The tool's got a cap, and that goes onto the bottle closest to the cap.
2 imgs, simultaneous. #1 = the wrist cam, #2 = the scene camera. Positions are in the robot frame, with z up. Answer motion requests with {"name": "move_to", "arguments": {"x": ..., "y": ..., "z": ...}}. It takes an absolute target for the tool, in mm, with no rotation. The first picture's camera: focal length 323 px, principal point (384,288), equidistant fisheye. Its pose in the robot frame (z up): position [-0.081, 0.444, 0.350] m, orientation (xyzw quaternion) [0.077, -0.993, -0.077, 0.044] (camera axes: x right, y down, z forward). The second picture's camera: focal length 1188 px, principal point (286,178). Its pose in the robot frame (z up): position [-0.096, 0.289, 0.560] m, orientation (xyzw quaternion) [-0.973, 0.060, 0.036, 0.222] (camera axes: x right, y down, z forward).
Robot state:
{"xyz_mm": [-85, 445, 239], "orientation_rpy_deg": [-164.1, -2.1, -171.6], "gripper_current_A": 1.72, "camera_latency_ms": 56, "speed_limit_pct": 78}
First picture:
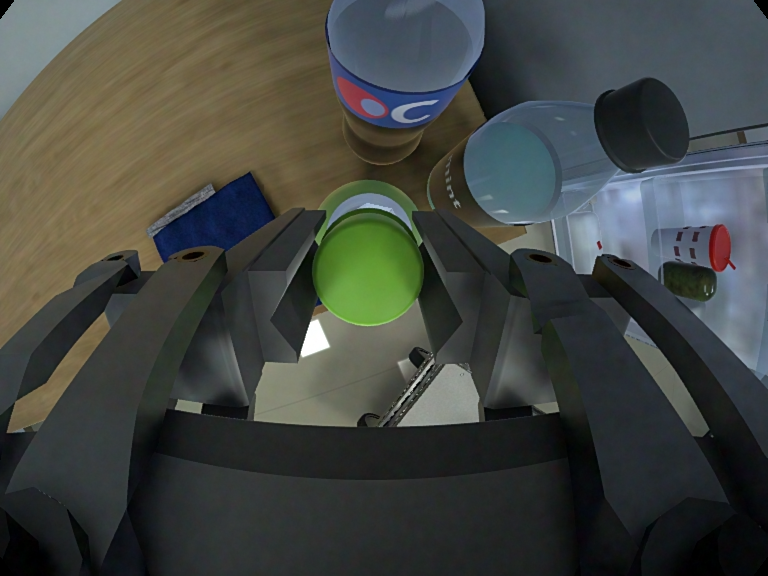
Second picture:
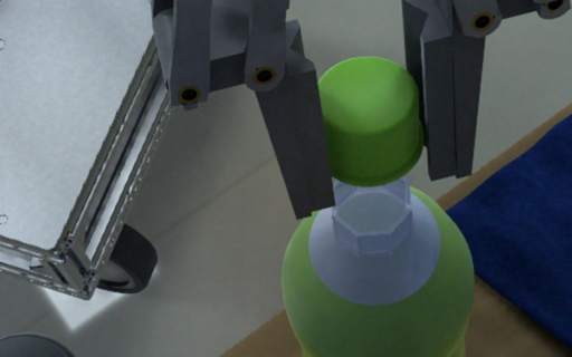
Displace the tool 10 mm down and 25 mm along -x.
{"name": "move_to", "arguments": {"x": -110, "y": 445, "z": 229}}
